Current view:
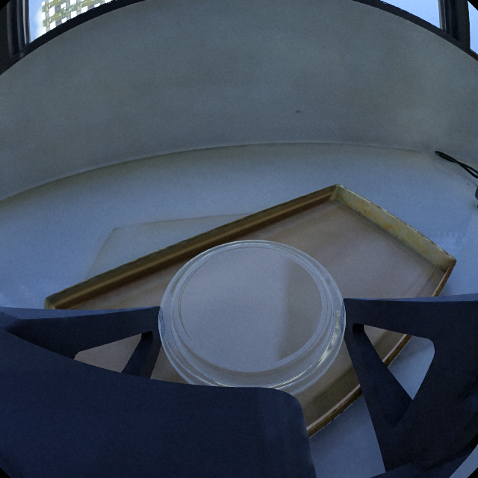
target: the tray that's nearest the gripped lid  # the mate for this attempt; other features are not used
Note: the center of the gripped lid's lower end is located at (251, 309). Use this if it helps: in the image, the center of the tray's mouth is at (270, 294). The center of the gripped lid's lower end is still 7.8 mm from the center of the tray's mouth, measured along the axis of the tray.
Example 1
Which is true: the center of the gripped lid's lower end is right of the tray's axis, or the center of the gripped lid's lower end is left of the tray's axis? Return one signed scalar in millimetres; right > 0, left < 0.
-9
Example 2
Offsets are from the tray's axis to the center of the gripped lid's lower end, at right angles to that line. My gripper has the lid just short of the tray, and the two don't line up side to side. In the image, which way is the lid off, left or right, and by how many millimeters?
Left, 9 mm
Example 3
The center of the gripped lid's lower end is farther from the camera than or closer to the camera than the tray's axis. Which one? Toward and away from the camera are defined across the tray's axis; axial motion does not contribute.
closer
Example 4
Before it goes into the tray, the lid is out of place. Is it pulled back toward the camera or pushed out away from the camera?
Pulled back
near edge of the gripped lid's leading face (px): (245, 405)
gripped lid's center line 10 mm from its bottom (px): (251, 297)
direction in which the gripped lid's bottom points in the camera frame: [0.05, 0.76, 0.65]
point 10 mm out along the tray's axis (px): (270, 282)
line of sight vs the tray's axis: 36°
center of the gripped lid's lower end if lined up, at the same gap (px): (270, 285)
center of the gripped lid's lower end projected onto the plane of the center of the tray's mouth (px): (252, 318)
